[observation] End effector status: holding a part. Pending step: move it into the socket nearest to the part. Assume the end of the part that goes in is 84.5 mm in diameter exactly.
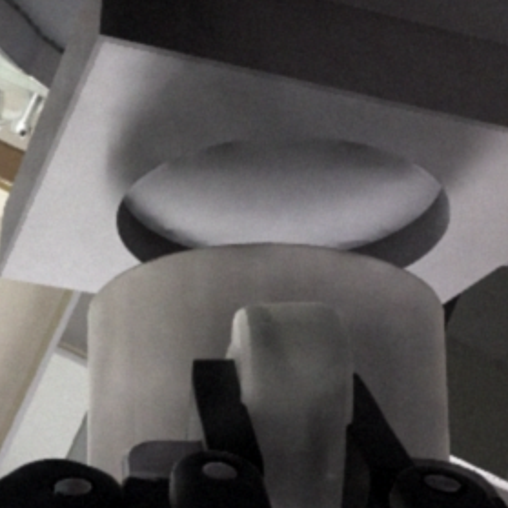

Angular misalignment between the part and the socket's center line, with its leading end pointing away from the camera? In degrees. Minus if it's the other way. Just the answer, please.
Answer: -1

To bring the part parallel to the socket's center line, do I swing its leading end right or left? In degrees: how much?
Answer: 0 degrees

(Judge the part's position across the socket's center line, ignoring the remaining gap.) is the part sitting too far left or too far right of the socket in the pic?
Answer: too far left

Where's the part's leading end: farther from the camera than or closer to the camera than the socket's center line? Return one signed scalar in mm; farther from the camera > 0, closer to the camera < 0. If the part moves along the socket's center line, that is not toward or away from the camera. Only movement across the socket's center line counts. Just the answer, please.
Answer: -13.2

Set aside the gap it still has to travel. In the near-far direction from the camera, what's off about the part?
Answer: It's too near the camera.
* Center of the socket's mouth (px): (278, 228)
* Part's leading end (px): (261, 319)
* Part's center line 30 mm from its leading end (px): (263, 440)
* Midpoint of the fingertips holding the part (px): (268, 419)
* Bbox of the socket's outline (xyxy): [116, 136, 450, 295]
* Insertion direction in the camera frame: [0.05, -0.88, 0.46]
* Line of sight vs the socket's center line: 62 degrees
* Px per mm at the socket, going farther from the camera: 1.8
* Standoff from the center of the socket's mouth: 32.1 mm
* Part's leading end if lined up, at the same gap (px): (282, 339)
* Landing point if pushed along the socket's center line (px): (258, 204)
